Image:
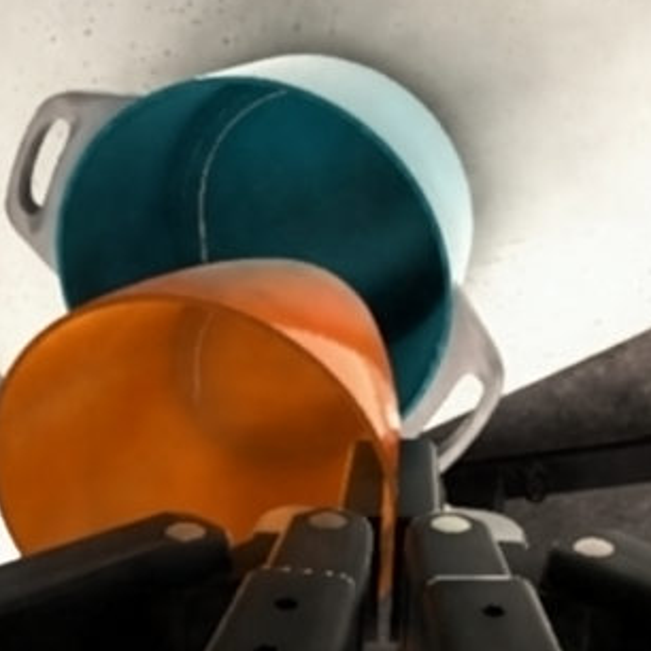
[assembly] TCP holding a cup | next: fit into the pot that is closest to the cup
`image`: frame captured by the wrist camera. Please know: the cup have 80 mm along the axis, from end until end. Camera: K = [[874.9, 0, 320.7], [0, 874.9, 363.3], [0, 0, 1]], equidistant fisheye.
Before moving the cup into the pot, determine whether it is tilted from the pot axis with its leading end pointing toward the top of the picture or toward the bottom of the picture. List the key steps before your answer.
Leading end at x=286, y=352
50 mm back along its center line: x=227, y=436
If it were straight, that would be at x=214, y=452
The difference has a component of 18.2 px toward the top of the picture
At about 4.16 px/mm, that's 18.2 / 4.16 = 4.4 mm
Its tail end leans asin(4.4 / 50) = 5° that way, so its leading end points toward the bottom of the picture
So: Down

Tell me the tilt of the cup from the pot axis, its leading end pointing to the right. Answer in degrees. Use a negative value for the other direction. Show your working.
Leading end at x=286, y=352
50 mm back along its center line: x=227, y=436
If it were straight, that would be at x=214, y=452
The difference has a component of 13.4 px to the right
At about 4.59 px/mm, that's 13.4 / 4.59 = 2.9 mm
Its tail end leans asin(2.9 / 50) = 3° that way, so its leading end points to the left
So: -3

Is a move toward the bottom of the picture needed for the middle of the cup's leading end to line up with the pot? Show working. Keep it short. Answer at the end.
Leading end at x=286, y=352, pot at x=239, y=288
Gap along the axis ≈ 11.0 mm
Pushed straight in, it lands at x=299, y=334
Its miss has a component of 40.0 px toward the bottom of the picture
Scale that way ≈ 3.47 px/mm
Offset = 40.0 / 3.47 = 11.5 mm
So: No
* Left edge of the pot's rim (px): x=61, y=272
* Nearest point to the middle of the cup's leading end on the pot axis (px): x=224, y=303
